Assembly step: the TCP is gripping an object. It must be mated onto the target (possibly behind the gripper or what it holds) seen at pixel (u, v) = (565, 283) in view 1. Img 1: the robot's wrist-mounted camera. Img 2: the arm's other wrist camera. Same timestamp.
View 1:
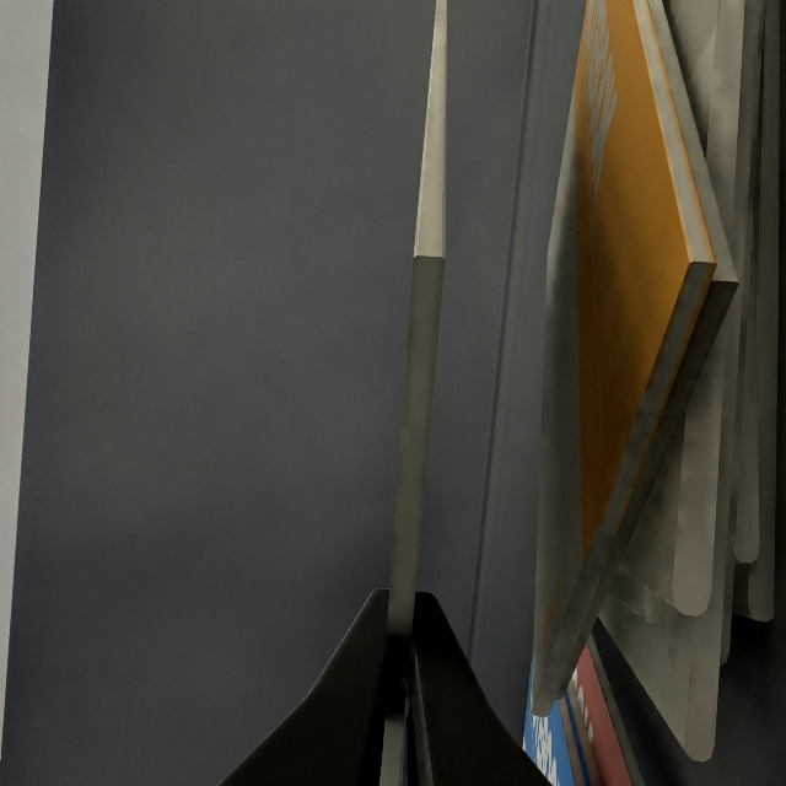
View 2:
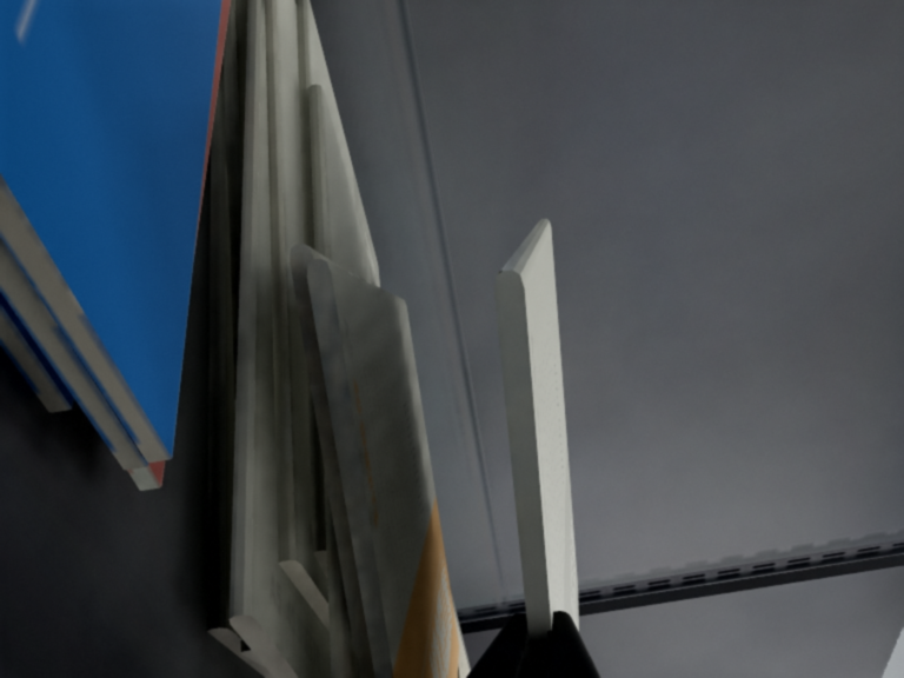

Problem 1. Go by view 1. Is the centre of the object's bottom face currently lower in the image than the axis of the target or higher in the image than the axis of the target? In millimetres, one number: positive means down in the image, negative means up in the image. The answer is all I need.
+13
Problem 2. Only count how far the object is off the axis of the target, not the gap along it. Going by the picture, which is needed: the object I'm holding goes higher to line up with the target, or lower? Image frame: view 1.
higher
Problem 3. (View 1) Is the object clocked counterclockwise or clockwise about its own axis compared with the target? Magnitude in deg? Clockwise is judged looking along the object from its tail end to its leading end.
8 deg counterclockwise
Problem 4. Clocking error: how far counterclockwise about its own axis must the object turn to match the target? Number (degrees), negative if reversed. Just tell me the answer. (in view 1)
-8
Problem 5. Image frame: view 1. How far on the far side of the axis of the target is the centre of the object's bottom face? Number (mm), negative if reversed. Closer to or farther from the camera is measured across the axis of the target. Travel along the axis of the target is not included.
-22
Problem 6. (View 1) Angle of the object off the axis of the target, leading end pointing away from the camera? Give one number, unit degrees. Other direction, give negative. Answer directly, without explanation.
+8
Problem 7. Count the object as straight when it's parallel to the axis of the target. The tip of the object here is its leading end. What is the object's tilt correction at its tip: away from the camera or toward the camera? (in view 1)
The tip needs 8° toward the camera.
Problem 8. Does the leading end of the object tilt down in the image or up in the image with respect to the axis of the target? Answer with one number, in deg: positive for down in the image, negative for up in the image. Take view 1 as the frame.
-1
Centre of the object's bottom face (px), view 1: (425, 320)
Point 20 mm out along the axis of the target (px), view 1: (494, 278)
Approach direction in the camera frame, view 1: [0.98, 0.10, -0.16]
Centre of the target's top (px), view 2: (414, 492)
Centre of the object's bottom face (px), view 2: (548, 498)
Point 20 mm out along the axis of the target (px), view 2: (482, 481)
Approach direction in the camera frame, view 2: [-0.99, 0.16, 0.02]
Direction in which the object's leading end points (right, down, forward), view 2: [-0.99, 0.09, 0.14]
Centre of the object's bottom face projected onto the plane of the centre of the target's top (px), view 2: (410, 520)
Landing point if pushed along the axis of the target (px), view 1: (566, 331)
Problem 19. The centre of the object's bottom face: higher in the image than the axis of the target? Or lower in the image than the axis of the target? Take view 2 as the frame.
Lower
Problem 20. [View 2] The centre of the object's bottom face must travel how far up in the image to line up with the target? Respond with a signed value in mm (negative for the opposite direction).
+7
